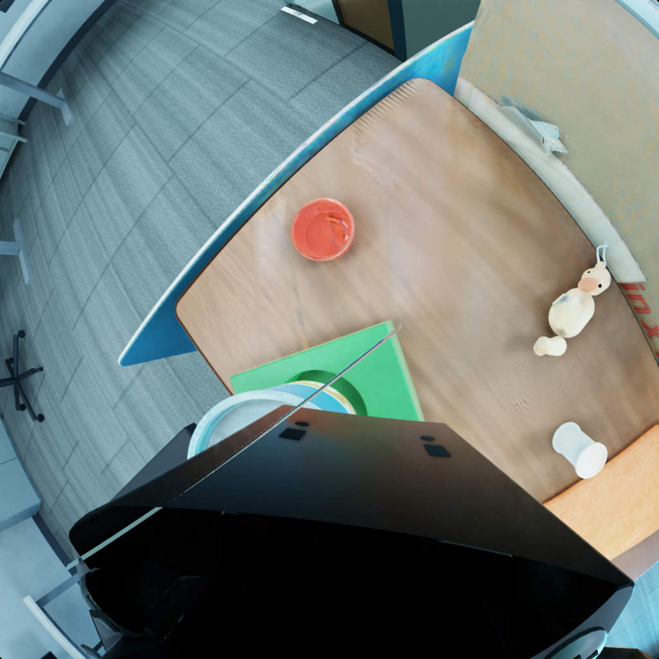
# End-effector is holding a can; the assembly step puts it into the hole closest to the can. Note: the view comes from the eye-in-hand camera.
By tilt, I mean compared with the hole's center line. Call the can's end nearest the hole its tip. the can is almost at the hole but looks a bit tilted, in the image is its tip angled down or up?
its tip is angled down.

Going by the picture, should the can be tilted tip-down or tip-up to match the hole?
tip-up

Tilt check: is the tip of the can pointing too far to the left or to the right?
left

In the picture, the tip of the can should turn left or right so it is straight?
right
